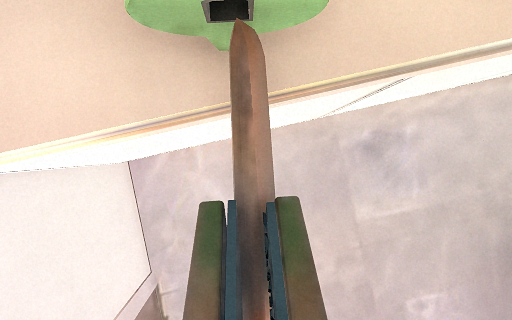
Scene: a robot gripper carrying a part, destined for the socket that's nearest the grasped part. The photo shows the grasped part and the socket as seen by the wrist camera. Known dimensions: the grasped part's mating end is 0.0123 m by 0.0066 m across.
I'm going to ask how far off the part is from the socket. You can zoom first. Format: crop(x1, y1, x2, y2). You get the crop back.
crop(160, 0, 370, 210)
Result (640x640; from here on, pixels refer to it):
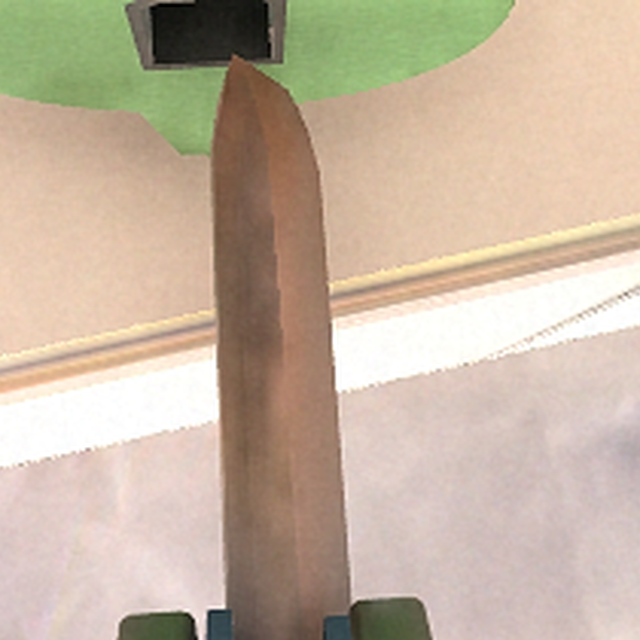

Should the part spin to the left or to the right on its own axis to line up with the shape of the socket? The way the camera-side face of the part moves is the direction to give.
Right

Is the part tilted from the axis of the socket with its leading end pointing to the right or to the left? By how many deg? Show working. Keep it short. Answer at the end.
Leading end at (259, 70)
30 mm back along its center line: (278, 419)
If it were straight, that would be at (280, 420)
The difference has a component of 2.2 px to the left
At about 11.66 px/mm, that's 2.2 / 11.66 = 0.2 mm
Its rear end leans asin(0.2 / 30) = 0° that way
Answer: 0°

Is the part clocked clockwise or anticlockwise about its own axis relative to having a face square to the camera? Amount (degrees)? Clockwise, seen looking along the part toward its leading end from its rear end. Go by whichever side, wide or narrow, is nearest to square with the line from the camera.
Anticlockwise, 24°

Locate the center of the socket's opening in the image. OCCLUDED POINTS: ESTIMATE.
(209, 33)

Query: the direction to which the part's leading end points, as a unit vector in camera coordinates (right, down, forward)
[-0.05, -1.00, 0.02]

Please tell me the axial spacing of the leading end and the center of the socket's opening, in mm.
3.2 mm

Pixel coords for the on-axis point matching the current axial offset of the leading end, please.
(211, 71)

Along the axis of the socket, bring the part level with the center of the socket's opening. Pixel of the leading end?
(257, 33)
